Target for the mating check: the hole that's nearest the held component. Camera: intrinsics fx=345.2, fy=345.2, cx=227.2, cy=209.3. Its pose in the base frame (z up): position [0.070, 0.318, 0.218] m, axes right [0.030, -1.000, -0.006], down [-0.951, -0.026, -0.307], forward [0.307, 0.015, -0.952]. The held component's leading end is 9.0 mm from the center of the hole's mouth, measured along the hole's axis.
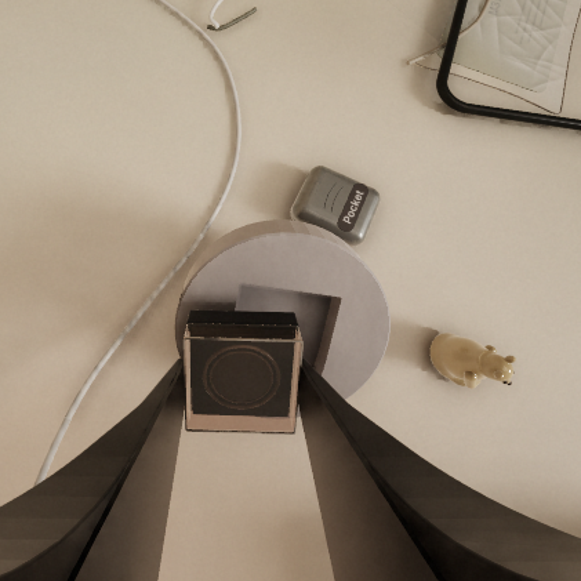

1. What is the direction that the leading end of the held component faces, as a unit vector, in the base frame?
[0.56, 0.00, -0.83]
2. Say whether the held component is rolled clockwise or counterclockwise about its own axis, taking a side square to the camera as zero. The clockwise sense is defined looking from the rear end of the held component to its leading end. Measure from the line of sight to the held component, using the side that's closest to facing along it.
clockwise
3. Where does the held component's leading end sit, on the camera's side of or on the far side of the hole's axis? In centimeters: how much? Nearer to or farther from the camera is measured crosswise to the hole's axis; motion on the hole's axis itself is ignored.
far side, 0.1 cm
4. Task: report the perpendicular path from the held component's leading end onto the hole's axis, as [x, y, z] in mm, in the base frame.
[3.0, -17.6, 2.0]
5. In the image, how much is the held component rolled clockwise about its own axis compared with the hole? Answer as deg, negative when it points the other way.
-8
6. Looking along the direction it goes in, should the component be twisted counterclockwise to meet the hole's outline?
No.
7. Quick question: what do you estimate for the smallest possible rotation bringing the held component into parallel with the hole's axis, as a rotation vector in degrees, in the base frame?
[0, 0, 0]
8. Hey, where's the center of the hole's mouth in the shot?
(281, 334)
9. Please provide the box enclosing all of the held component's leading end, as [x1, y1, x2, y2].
[189, 308, 295, 396]
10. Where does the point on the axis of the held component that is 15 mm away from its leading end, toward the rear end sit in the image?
(241, 382)
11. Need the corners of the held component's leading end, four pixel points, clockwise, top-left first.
(189, 308), (295, 311), (288, 396), (190, 394)
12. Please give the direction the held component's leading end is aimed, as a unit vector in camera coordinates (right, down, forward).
[0.02, -0.28, 0.96]
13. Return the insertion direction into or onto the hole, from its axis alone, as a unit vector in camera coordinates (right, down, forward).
[0.02, -0.27, 0.96]
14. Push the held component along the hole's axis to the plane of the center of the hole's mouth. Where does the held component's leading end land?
(240, 340)
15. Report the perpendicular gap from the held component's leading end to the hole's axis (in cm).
1.8 cm
